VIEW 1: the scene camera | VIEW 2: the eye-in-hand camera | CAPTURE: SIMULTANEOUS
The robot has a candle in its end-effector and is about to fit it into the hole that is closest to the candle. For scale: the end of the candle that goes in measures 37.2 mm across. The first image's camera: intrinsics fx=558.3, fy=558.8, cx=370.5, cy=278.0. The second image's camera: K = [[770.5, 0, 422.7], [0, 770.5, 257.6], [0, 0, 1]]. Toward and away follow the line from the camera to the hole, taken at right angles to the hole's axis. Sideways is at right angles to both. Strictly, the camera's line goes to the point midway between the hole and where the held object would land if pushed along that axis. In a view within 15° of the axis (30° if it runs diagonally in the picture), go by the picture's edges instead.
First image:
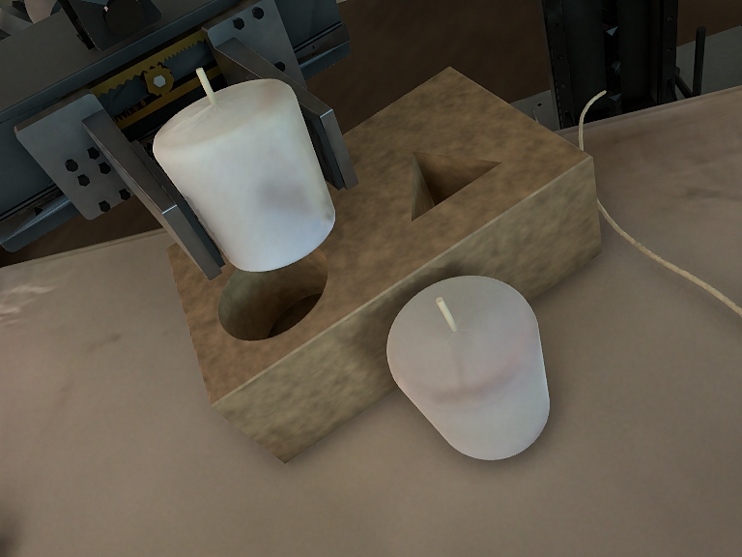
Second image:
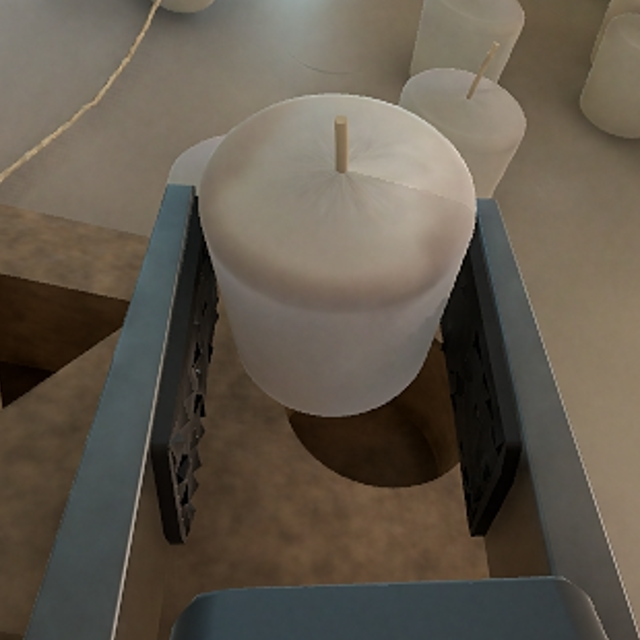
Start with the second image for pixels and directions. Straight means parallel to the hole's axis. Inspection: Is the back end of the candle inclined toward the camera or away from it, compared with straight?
The back end is inclined 9° toward the camera.
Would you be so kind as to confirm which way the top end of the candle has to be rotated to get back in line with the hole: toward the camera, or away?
Away
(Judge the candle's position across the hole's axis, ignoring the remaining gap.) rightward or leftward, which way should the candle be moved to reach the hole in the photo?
rightward
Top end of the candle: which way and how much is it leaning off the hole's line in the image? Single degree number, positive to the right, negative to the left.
-6°
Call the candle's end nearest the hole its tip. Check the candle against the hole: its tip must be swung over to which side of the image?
Left
